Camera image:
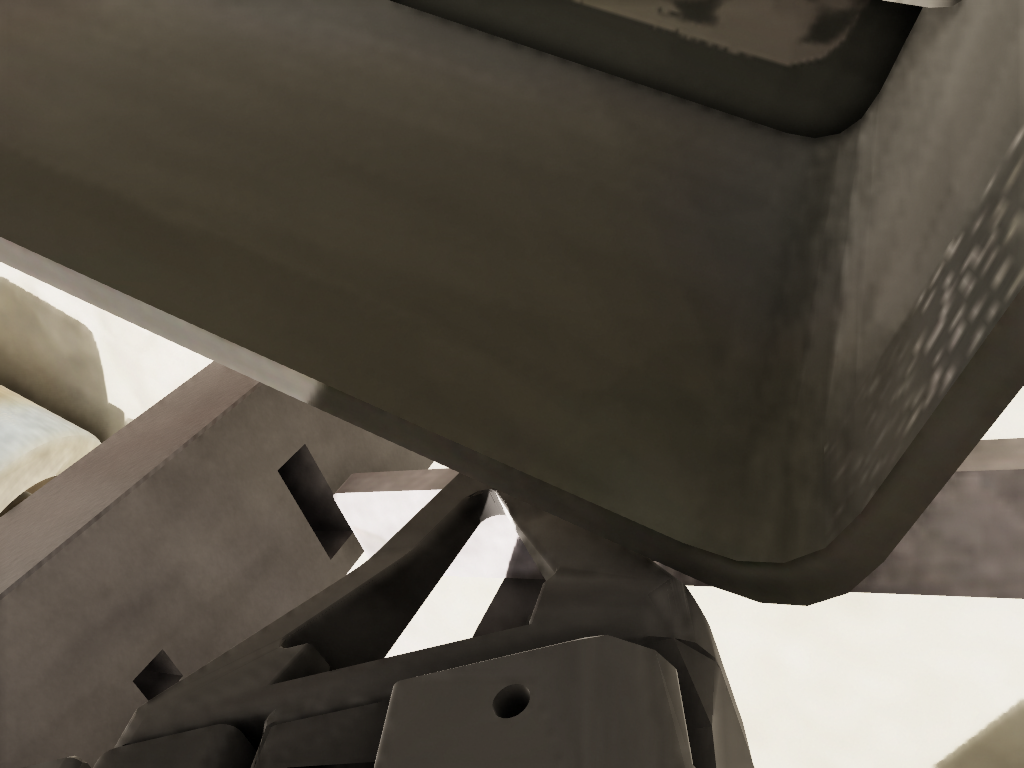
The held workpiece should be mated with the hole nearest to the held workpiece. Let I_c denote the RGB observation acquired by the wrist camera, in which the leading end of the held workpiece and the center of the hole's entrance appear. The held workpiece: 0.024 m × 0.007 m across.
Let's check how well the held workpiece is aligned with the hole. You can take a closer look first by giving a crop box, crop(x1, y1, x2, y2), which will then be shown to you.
crop(220, 388, 600, 768)
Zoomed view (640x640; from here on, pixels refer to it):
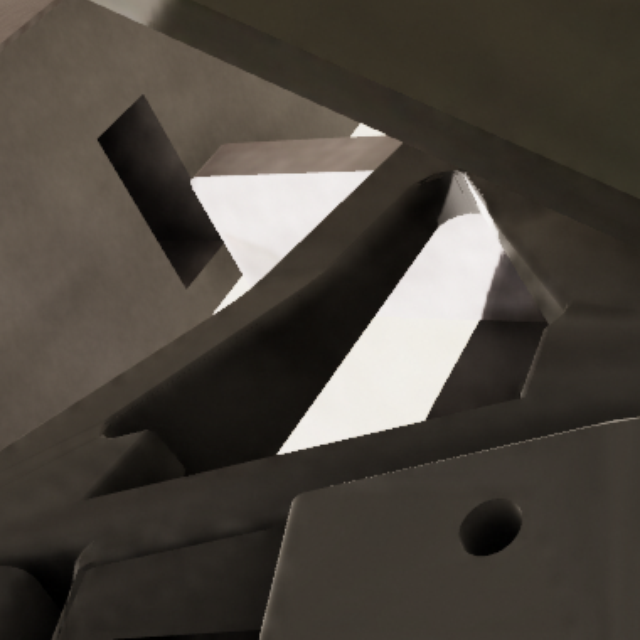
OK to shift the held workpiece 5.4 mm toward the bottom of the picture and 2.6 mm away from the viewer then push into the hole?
Not yet. That move goes the wrong way. Shift the held workpiece 5.4 mm toward the top of the picture and 2.6 mm away from the viewer. Then slide it straight in.
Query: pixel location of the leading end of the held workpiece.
(240, 229)
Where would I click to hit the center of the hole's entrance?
(165, 192)
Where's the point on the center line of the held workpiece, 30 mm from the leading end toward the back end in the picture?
(419, 228)
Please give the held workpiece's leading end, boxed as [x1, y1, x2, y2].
[186, 144, 290, 311]
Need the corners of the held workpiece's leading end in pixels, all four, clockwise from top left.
(216, 144), (290, 276), (264, 311), (186, 178)
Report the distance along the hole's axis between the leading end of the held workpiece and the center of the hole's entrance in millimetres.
17.2 mm
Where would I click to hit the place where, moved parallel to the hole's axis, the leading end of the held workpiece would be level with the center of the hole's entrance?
(150, 230)
